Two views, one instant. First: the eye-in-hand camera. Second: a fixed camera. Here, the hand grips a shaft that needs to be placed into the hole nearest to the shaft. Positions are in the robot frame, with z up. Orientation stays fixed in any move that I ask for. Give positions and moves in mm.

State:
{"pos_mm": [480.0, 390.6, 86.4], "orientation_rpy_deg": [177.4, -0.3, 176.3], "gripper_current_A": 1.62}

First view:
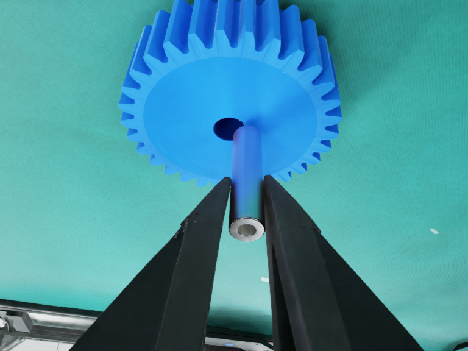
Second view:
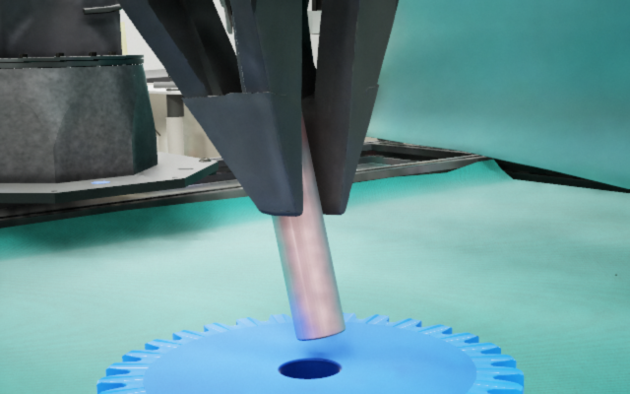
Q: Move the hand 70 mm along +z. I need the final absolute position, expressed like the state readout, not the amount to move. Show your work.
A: Now at [480.0, 390.6, 86.4]
Move by [0.0, 0.0, 70.0]
x: 480.0 + 0.0 = 480.0
y: 390.6 + 0.0 = 390.6
z: 86.4 + 70.0 = 156.4
Final answer: [480.0, 390.6, 156.4]
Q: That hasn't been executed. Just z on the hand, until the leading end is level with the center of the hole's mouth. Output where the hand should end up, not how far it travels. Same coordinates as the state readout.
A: [480.0, 390.6, 80.7]
